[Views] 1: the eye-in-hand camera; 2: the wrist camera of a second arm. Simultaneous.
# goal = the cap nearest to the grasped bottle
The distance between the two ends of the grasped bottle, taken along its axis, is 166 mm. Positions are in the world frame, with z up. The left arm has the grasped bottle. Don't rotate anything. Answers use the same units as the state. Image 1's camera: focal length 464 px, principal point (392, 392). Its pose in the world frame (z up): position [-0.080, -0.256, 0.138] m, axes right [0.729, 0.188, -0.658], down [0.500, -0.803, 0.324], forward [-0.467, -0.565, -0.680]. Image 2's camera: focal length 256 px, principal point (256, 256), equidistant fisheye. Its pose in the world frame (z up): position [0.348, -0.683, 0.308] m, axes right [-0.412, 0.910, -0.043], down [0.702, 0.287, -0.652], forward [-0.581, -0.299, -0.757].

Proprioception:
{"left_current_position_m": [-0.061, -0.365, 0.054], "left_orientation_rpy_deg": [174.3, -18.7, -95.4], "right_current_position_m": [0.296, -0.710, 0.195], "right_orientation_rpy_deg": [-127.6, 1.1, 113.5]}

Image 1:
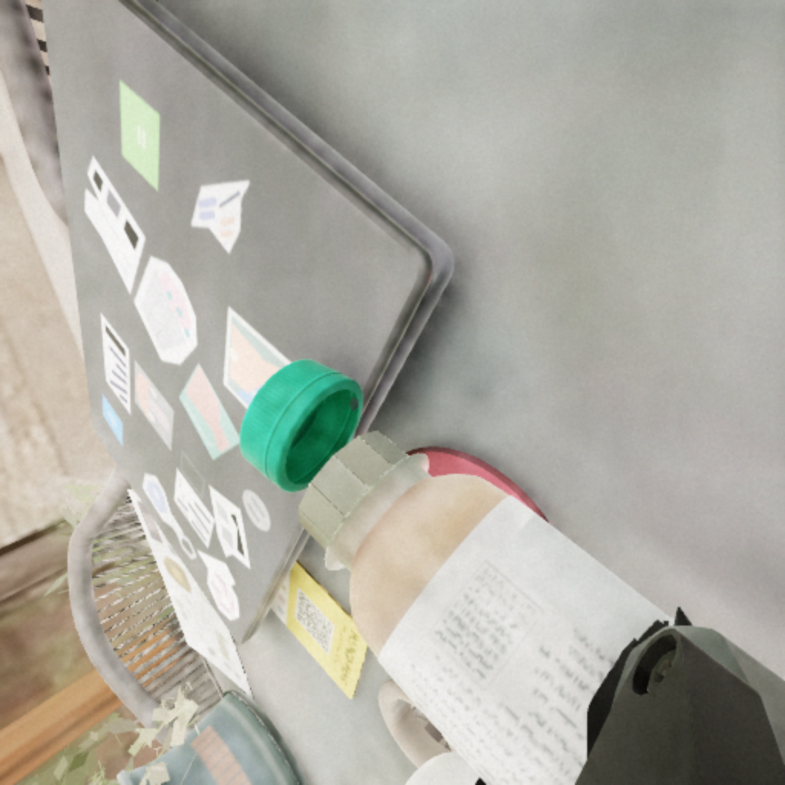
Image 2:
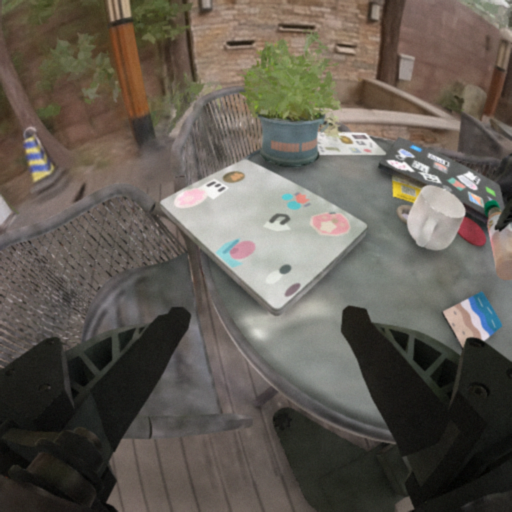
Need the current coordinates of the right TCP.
[0.296, -0.710, 0.195]

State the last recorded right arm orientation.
[-127.6, 1.1, 113.5]

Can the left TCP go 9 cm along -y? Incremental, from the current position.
[0.000, -0.090, 0.000]
